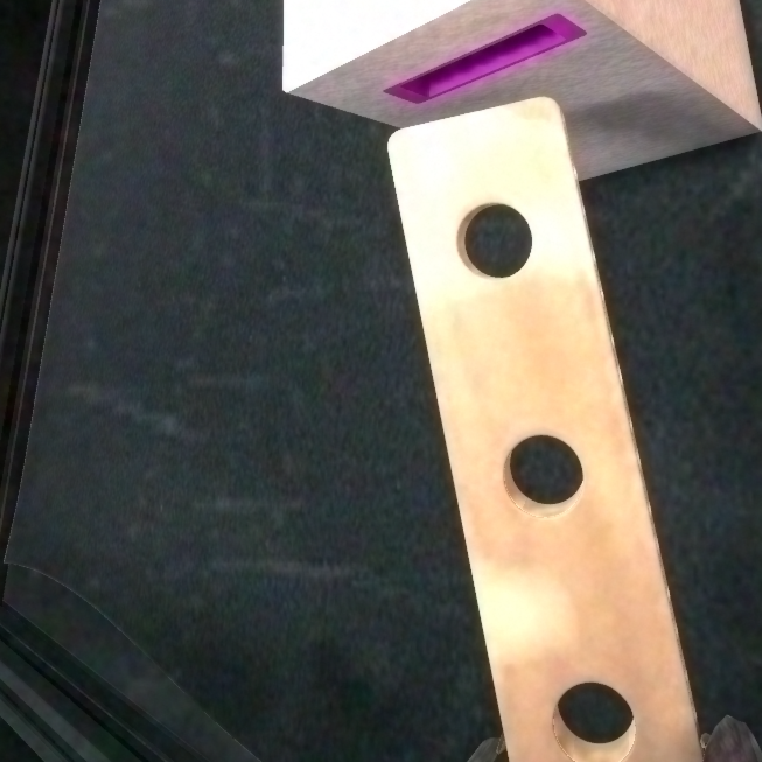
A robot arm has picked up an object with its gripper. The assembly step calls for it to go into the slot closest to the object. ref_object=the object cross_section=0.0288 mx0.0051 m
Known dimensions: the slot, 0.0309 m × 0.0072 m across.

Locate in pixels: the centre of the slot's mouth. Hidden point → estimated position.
[479, 64]
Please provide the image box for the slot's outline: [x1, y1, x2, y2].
[398, 23, 567, 97]
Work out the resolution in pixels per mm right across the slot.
6.0
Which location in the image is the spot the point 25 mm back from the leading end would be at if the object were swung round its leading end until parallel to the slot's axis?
[482, 266]
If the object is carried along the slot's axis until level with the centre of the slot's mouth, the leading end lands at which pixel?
[468, 65]
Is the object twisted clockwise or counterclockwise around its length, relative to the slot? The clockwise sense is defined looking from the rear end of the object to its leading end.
clockwise
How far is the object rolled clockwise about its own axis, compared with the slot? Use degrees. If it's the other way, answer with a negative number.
26
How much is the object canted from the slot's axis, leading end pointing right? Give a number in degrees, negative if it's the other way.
-8
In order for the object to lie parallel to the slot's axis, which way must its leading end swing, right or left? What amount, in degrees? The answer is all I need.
8 degrees right
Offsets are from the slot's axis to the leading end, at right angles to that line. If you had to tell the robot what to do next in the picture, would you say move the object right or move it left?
I'd say move it right.
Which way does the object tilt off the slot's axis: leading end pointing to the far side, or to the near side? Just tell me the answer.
near side
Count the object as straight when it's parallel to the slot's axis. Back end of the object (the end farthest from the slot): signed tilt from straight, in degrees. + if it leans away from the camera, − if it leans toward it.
9°
